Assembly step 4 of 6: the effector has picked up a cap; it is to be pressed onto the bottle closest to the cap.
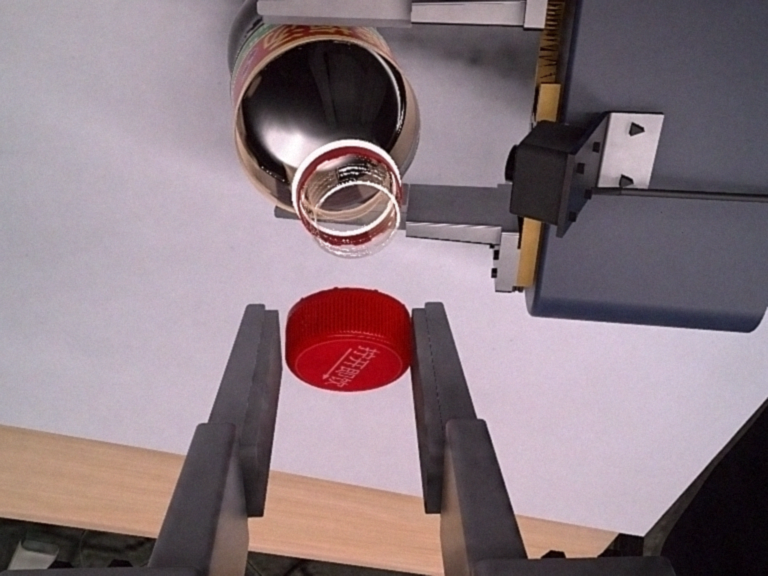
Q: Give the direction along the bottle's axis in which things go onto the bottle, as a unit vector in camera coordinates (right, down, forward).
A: [-0.19, -0.57, 0.80]
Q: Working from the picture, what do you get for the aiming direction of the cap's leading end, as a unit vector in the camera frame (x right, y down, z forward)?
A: [-0.02, -0.83, 0.56]
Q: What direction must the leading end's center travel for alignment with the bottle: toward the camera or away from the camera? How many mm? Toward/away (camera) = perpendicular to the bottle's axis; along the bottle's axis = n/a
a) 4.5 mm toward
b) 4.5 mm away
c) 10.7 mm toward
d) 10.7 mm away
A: a
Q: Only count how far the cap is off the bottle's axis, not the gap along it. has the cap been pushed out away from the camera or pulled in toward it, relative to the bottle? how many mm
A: pushed out away from the camera, 4.5 mm
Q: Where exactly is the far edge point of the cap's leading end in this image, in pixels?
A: (363, 350)
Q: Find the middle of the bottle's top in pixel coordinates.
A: (356, 220)
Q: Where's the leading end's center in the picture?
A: (349, 320)
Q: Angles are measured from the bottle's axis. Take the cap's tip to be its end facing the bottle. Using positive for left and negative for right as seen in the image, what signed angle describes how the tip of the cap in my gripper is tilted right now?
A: -13°
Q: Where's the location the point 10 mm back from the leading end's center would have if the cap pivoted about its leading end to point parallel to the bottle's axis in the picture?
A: (355, 346)
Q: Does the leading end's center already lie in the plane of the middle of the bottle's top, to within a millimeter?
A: No
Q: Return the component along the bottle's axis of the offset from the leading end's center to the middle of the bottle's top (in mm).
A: 35.5
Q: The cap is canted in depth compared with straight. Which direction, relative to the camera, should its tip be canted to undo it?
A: Away from the camera
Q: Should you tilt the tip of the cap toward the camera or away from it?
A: away
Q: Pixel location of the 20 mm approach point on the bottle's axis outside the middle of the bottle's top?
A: (368, 260)
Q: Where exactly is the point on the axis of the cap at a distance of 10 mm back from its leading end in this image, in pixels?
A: (348, 356)
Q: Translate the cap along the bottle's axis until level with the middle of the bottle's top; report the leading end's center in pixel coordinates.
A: (329, 242)
